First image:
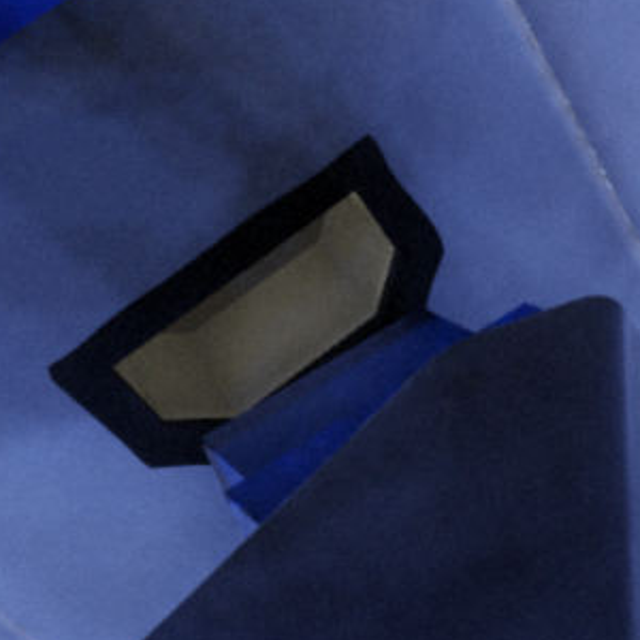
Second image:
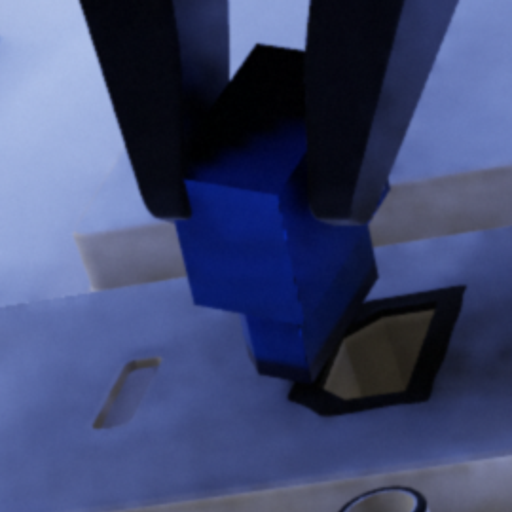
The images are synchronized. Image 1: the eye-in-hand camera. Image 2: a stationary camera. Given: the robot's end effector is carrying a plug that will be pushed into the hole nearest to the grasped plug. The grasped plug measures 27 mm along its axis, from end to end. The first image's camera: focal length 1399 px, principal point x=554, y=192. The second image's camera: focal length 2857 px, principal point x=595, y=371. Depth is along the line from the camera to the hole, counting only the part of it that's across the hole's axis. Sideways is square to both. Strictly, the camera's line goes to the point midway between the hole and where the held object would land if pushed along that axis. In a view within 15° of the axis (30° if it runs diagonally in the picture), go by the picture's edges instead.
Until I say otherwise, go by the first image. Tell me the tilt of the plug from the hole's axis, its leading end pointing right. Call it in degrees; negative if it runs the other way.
-12
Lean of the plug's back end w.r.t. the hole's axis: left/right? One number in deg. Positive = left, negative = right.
-12
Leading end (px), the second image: x=310, y=323
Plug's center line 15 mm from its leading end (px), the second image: x=286, y=210
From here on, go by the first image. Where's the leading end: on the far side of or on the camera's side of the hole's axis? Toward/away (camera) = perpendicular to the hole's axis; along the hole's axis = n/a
Far side
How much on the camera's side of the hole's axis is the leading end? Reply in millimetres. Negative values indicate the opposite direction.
-6.3
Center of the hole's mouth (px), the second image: x=379, y=350
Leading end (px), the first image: x=336, y=420
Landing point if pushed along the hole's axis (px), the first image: x=313, y=386
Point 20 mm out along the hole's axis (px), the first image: x=394, y=517
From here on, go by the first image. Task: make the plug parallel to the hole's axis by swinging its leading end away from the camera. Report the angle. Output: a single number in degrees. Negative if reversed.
-11
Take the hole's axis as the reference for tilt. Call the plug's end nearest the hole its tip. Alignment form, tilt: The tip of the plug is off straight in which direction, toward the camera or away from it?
The tip is off straight by 11° away from the camera.
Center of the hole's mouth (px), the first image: x=270, y=326
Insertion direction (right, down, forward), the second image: [0.23, 0.85, 0.47]
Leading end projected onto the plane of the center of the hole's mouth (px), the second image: x=321, y=357
